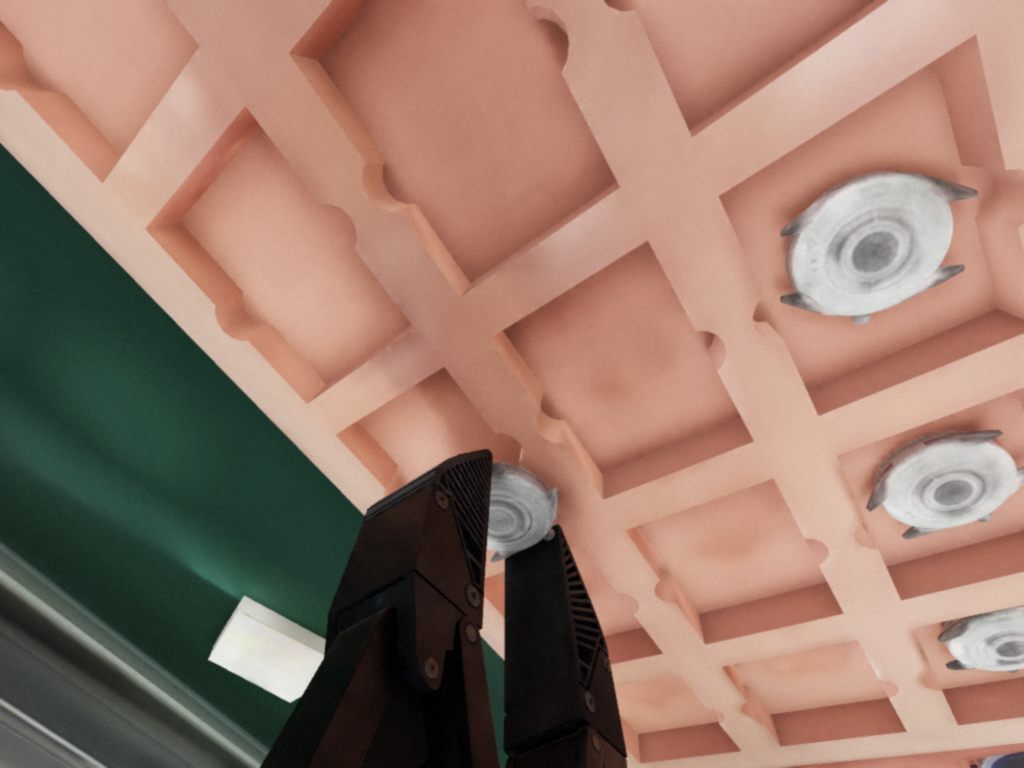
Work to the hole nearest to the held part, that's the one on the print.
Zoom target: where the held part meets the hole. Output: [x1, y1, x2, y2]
[300, 140, 810, 650]
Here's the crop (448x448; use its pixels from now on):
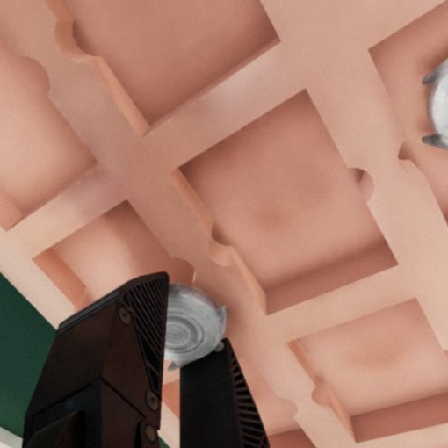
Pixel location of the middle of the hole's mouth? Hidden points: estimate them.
(130, 293)
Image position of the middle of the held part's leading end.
(177, 317)
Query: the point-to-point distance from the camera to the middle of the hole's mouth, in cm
20.1 cm
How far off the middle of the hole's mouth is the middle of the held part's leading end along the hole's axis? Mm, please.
9.7 mm
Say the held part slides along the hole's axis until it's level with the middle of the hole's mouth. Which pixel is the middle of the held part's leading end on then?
(180, 302)
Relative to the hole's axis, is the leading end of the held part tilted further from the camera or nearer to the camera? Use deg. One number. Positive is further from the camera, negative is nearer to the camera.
-1
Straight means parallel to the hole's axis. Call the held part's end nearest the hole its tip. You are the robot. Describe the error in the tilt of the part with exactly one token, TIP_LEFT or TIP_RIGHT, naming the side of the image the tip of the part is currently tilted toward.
TIP_LEFT
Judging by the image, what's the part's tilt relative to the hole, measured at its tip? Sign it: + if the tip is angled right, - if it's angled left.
-3°
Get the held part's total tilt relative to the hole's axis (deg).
3°
